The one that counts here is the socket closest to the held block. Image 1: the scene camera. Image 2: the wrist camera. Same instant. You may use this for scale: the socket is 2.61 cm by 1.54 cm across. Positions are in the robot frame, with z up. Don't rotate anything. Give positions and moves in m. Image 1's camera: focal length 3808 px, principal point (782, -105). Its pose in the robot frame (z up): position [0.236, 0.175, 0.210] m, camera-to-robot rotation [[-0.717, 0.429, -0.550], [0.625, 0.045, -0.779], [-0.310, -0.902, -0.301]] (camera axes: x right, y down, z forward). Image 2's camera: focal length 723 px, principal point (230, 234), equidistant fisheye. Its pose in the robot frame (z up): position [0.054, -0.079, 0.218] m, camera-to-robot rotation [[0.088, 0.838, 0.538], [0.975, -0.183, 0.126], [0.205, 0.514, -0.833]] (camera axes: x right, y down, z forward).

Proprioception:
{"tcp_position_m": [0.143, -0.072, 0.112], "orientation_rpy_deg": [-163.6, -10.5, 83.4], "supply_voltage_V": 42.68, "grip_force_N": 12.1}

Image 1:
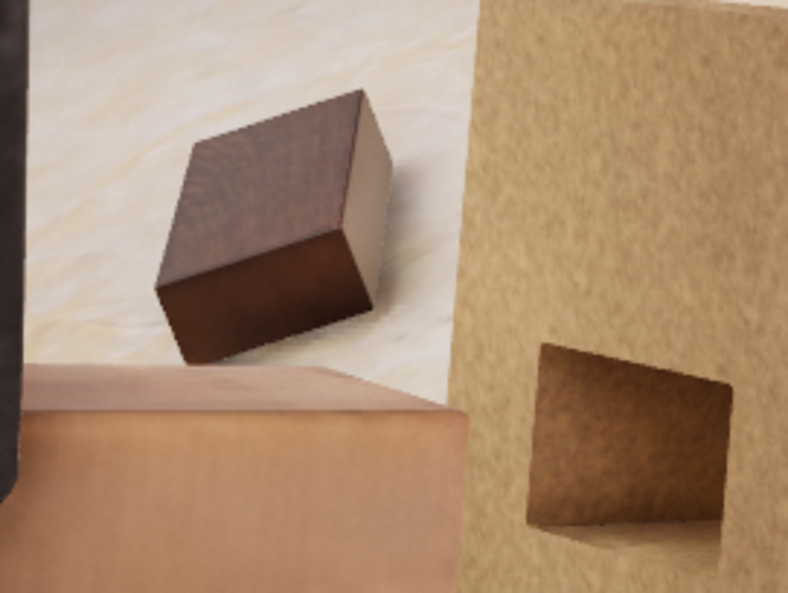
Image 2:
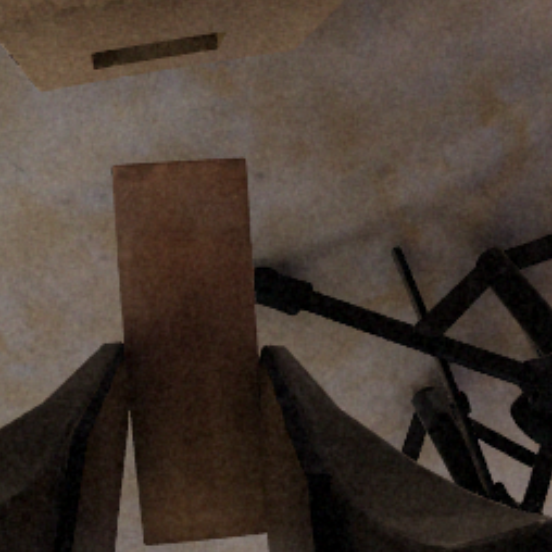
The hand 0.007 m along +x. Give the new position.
[0.150, -0.072, 0.112]
